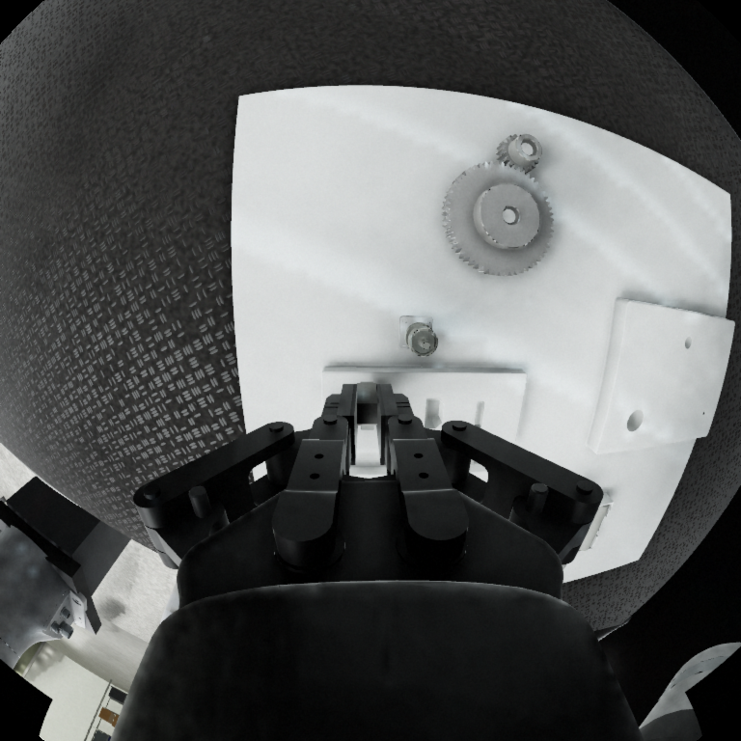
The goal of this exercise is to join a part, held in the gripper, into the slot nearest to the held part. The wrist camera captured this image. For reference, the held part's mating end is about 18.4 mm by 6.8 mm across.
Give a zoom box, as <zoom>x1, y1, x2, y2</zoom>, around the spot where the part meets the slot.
<zoom>330, 330, 460, 460</zoom>
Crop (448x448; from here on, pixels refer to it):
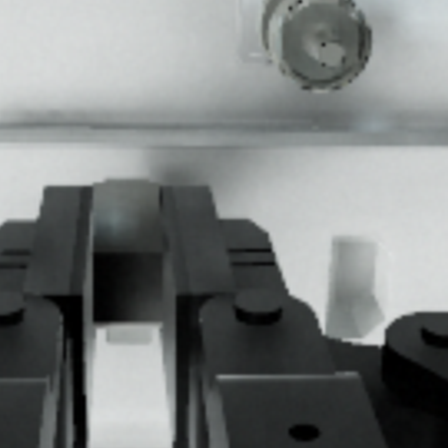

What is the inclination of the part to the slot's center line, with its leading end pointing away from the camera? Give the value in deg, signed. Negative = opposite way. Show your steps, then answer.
If it were straight, the part would be seen about 22° from end-on
It's seen about 15° from end-on
Its rear end leans 22 - 15 = 7° towards the camera, so its leading end points away from the camera
Answer: +7

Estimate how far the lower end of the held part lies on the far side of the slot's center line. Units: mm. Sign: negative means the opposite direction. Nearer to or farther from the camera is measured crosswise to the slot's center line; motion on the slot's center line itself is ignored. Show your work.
Leading end at (127, 237), slot at (129, 290)
Gap along the axis ≈ 7.6 mm
Pushed straight in, it lands at (127, 218)
Its miss has a component of 71.2 px towards the camera
Scale that way ≈ 5.78 px/mm
Offset = 71.2 / 5.78 = 12.3 mm
Answer: -12.3

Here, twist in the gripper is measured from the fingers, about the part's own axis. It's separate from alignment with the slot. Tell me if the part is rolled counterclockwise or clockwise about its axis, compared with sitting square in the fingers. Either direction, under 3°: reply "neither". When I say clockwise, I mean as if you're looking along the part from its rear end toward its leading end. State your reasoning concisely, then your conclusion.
Across its leading end, its midline runs from (104, 237) to (149, 237)
Square in the fingers, that would run from (104, 237) to (149, 237)
So it's rolled about 0°
Answer: neither

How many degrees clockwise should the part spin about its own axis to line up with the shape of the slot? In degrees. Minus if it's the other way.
+1
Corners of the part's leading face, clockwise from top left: (104, 177), (150, 177), (149, 295), (105, 295)
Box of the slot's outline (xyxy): [106, 233, 154, 344]
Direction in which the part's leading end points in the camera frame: [-0.01, -0.18, 0.98]
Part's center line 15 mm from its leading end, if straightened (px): (127, 278)
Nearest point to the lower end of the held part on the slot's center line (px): (129, 310)
